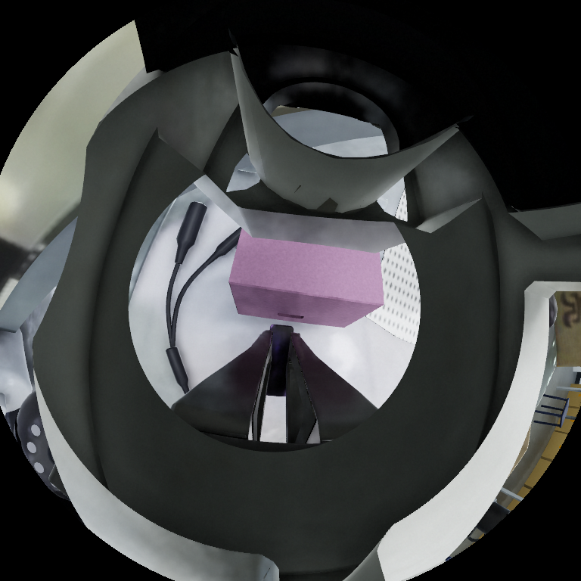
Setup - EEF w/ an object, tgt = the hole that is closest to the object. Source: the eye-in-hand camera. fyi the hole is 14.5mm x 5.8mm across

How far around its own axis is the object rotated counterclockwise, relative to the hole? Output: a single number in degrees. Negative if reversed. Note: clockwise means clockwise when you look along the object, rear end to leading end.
3
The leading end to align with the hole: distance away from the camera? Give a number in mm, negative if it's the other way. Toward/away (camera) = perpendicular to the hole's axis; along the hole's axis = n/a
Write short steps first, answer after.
Leading end at (282, 325), hole at (290, 316)
Gap along the axis ≈ 5.8 mm
Pushed straight in, it lands at (283, 314)
Its miss has a component of 0.5 px towards the camera
Scale that way ≈ 0.49 px/mm
Offset = 0.5 / 0.49 = 1.0 mm
Final answer: 1.0
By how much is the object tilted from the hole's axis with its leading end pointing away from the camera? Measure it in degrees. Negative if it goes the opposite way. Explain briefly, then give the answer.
If it were straight, the object would be seen about 77° from end-on
It's seen about 86° from end-on
Its rear end leans 86 - 77 = 9° away from the camera, so its leading end points towards the camera
Final answer: -9
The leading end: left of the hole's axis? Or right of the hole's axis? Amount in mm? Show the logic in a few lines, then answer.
Leading end at (282, 325), hole at (290, 316)
Gap along the axis ≈ 5.8 mm
Pushed straight in, it lands at (283, 314)
Its miss has a component of 7.4 px left
Scale that way ≈ 1.83 px/mm
Offset = 7.4 / 1.83 = 4.0 mm
Final answer: 4.0 mm left
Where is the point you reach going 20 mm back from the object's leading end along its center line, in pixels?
(278, 362)
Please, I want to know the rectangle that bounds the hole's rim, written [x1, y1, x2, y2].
[276, 312, 304, 318]
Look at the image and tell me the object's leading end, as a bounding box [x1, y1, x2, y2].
[270, 323, 294, 326]
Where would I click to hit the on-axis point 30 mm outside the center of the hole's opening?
(284, 370)
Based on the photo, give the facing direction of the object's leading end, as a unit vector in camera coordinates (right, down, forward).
[0.09, -0.97, 0.22]
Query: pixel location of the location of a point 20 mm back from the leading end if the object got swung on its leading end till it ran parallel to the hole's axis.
(278, 362)
